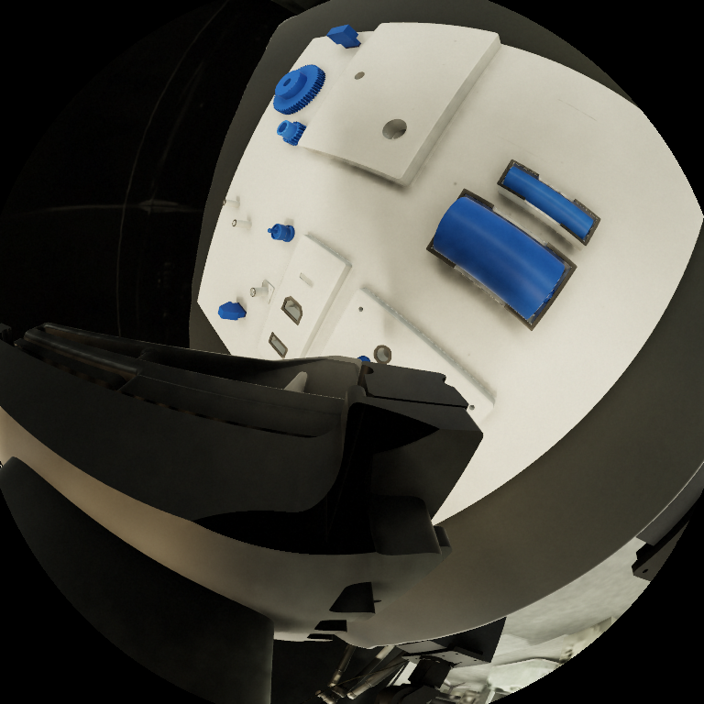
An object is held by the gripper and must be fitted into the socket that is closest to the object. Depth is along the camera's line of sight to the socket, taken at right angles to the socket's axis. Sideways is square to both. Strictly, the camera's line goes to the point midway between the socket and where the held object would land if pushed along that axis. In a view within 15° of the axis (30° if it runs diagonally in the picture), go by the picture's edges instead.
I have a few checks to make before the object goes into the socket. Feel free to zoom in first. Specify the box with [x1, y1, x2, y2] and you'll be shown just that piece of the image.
[340, 300, 440, 400]
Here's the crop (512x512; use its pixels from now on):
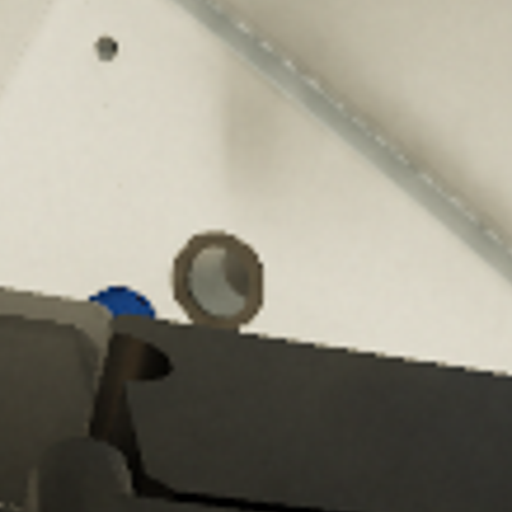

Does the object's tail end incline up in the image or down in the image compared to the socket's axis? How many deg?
Hard to tell from this view: somewhere between 5° up and 27° down. A closer look or another angle would help.

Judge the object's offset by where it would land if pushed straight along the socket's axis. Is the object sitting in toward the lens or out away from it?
in

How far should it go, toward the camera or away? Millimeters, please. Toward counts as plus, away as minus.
-3.0 mm

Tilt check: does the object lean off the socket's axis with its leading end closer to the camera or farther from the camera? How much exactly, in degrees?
Hard to tell from this view: probably between 2° closer and 30° farther. I'd look again from closer, or from another side.
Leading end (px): (122, 323)
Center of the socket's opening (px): (217, 282)
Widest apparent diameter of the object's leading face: 80 px
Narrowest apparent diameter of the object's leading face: 71 px
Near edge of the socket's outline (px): (247, 270)
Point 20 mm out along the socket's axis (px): (132, 318)
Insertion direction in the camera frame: [0.56, -0.18, 0.81]
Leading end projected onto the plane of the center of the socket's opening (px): (237, 275)
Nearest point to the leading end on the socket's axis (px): (100, 331)
